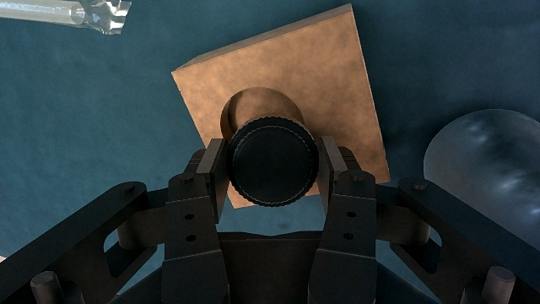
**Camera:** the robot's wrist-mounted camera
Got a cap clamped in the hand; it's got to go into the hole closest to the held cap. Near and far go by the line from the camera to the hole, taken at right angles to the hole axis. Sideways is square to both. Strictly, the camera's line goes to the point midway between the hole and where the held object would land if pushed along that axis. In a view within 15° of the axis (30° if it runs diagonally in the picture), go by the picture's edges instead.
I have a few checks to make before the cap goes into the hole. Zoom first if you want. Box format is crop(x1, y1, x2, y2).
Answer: crop(160, 60, 380, 280)
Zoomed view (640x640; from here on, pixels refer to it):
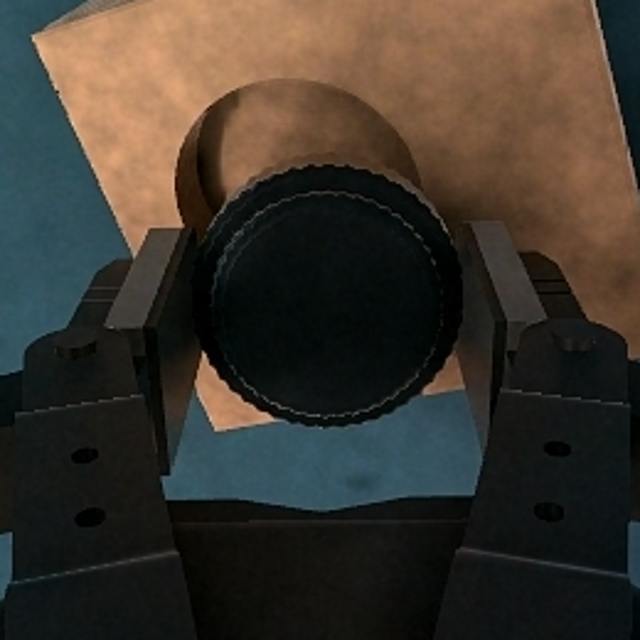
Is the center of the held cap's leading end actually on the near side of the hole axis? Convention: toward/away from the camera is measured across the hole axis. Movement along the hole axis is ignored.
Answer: No
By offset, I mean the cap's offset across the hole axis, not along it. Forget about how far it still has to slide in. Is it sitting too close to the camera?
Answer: No
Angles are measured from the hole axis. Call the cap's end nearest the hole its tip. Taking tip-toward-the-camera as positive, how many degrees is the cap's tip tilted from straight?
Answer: -18 degrees
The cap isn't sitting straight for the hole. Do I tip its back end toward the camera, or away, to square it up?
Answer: Away
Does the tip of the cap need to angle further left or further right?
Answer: Further right
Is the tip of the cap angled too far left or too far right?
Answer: Too far left
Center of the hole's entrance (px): [296, 200]
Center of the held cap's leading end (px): [328, 276]
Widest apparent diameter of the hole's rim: 254 px
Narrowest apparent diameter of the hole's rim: 224 px
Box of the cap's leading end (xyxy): [201, 150, 455, 395]
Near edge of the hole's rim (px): [344, 90]
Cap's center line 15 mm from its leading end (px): [328, 301]
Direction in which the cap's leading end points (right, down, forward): [0.01, -0.24, 0.97]
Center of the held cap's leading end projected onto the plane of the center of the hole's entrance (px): [337, 253]
